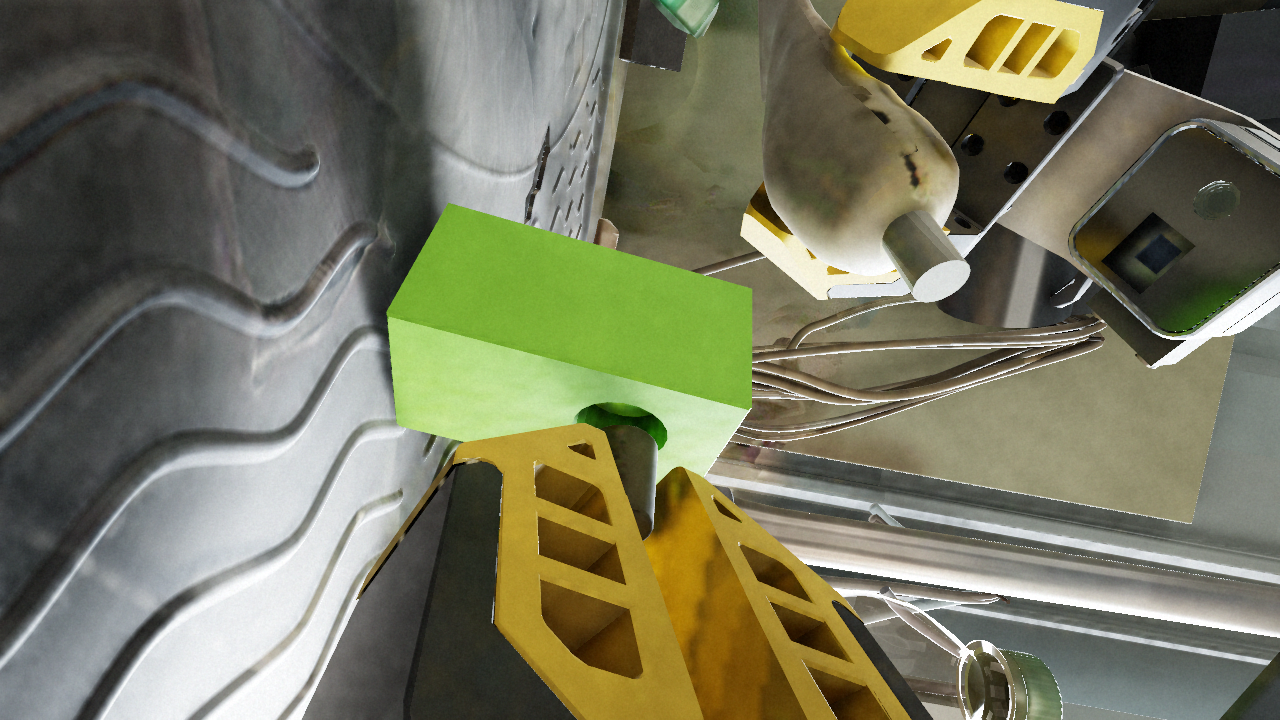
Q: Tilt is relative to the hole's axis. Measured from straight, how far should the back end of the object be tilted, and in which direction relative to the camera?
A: 9°, away from the camera
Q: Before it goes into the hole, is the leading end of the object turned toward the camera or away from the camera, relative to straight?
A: away
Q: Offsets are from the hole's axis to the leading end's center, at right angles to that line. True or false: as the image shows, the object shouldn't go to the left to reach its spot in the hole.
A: False
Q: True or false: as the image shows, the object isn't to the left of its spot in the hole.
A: True
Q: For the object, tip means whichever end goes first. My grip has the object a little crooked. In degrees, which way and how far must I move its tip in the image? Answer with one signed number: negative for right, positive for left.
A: -4°
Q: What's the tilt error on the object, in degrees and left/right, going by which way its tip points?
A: 4° left
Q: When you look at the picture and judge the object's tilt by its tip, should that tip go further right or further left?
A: The tip should go further right.
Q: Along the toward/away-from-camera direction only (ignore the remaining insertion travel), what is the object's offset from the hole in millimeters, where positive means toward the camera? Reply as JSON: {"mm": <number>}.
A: {"mm": 0.6}
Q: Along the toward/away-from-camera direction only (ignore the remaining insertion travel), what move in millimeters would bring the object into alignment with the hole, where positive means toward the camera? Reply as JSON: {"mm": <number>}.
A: {"mm": -0.6}
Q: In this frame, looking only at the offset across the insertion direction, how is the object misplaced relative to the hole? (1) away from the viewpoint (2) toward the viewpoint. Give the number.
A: 2
